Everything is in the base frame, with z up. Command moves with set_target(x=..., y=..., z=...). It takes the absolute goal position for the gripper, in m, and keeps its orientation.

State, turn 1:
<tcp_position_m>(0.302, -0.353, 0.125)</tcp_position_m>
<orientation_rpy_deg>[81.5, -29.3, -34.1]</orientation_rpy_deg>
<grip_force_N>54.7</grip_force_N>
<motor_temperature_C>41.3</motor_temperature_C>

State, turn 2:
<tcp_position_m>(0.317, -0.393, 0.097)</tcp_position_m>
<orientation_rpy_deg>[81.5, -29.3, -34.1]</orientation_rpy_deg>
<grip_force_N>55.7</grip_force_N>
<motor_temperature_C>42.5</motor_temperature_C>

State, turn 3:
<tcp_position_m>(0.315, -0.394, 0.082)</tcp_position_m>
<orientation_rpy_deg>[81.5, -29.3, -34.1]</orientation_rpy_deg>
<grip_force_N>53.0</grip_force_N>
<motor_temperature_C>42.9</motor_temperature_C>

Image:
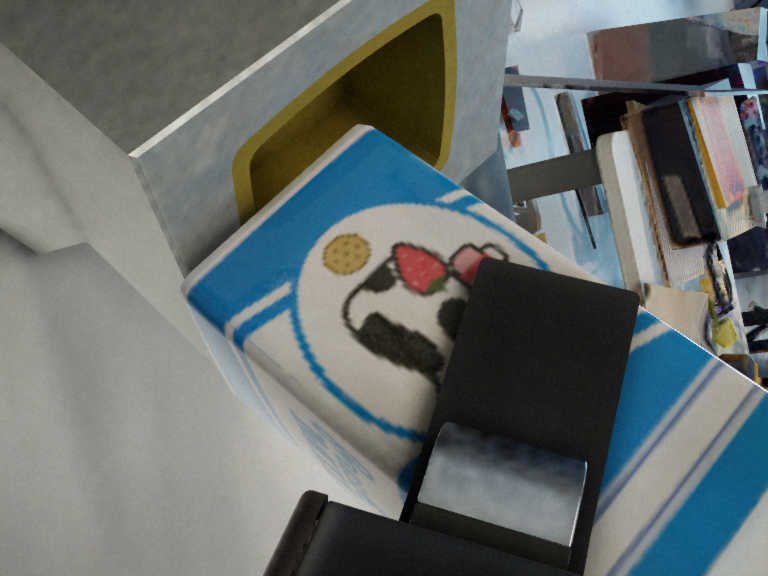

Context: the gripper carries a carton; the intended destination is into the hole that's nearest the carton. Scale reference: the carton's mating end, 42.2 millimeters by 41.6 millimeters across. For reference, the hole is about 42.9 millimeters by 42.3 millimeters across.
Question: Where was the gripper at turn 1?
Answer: (0.302, -0.353, 0.125)
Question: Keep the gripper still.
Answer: set_target(x=0.315, y=-0.394, z=0.082)
